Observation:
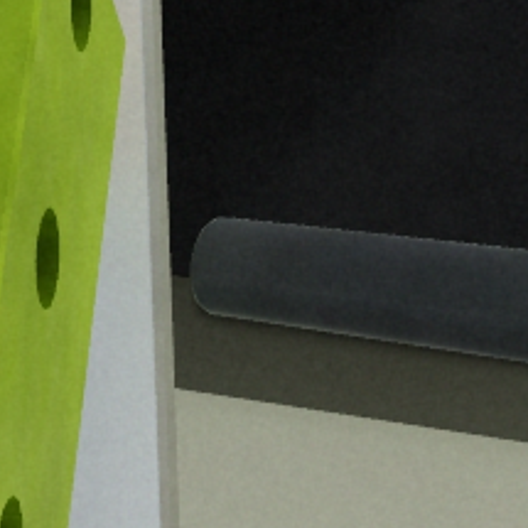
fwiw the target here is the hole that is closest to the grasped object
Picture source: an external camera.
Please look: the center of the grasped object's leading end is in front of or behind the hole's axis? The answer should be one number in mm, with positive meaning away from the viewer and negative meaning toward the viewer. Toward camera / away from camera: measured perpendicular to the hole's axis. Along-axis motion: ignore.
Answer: 0.2
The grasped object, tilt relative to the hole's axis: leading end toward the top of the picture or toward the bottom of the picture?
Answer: up
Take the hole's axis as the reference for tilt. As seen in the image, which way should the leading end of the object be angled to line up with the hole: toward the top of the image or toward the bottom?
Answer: bottom
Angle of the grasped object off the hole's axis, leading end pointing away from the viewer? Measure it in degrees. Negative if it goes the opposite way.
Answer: 23
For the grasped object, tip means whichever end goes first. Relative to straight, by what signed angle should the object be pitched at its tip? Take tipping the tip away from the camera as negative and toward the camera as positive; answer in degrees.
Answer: +23°
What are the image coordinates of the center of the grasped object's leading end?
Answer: (212, 264)
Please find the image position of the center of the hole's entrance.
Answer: (48, 258)
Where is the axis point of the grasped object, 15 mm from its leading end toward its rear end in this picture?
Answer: (362, 284)
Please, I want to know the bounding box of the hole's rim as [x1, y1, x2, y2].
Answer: [35, 207, 59, 309]
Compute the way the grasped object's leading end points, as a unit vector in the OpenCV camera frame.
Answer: [-0.75, -0.08, 0.65]
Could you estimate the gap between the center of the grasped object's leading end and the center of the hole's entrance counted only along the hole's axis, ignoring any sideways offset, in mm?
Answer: 15.6
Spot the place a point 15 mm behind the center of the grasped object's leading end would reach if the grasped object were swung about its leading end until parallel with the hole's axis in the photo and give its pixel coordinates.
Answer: (379, 271)
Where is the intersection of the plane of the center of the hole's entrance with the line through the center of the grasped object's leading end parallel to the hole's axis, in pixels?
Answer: (48, 257)
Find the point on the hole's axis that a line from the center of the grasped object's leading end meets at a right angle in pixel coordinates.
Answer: (212, 265)
